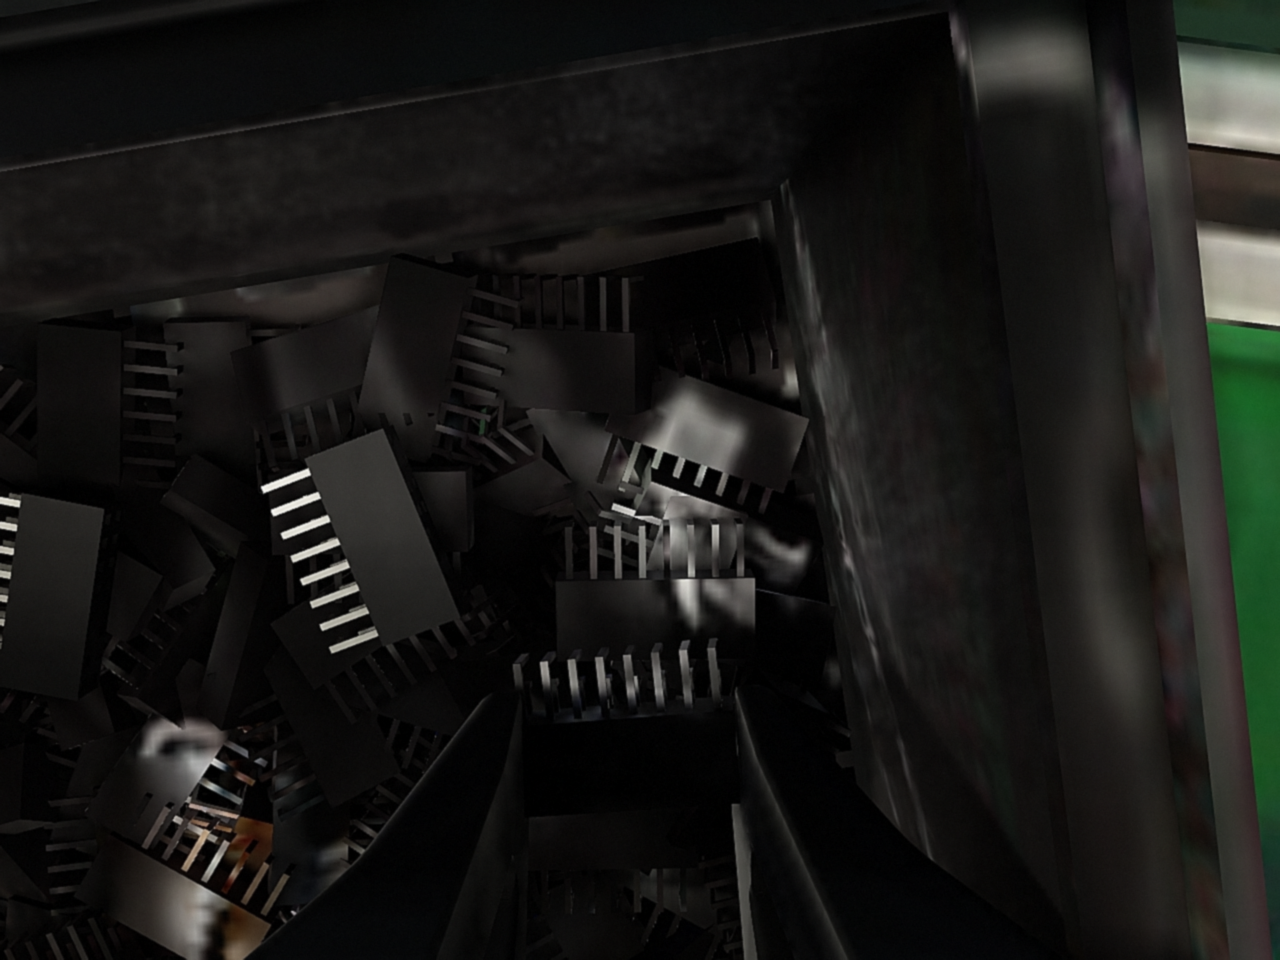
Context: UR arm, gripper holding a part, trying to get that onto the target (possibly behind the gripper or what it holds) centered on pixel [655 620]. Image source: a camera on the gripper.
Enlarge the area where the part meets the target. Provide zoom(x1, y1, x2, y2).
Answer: zoom(430, 570, 820, 960)
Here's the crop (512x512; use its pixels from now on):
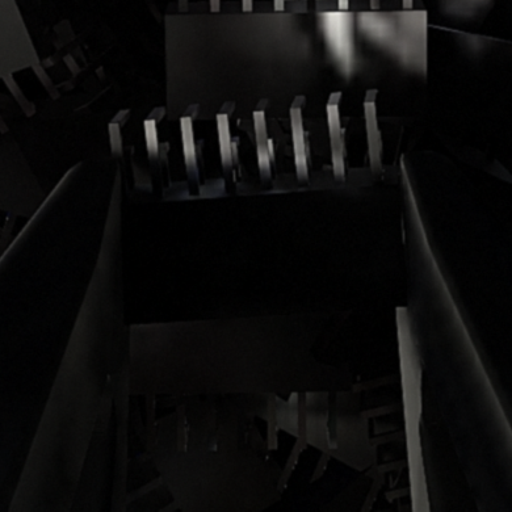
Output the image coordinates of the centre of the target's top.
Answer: (296, 65)
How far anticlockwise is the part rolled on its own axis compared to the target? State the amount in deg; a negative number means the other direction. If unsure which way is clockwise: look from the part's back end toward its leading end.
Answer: 5
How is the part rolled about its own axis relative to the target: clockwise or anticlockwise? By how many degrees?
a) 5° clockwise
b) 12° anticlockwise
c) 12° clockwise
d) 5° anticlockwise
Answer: d
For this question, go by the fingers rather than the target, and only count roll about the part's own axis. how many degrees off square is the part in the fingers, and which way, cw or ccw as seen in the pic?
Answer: 5° ccw
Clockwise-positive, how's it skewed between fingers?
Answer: -5°
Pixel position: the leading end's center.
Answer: (258, 196)
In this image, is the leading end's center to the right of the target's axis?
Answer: No
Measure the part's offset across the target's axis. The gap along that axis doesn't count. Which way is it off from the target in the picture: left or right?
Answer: Left
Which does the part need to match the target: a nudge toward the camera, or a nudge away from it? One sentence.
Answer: It needs a nudge toward the camera.
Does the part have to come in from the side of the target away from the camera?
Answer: Yes
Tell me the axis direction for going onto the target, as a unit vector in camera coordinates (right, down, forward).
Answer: [0.00, -0.13, 0.99]
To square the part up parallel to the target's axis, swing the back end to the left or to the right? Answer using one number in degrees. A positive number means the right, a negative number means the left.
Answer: 6
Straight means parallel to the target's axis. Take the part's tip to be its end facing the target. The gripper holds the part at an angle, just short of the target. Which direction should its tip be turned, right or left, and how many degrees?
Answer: Left, 6 degrees
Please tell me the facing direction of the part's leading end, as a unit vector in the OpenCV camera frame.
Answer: [0.11, -0.09, 0.99]
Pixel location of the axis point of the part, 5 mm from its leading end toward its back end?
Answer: (249, 216)
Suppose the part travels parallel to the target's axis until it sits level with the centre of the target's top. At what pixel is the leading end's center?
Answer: (260, 142)
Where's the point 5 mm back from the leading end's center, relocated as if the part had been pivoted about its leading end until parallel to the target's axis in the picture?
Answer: (257, 219)
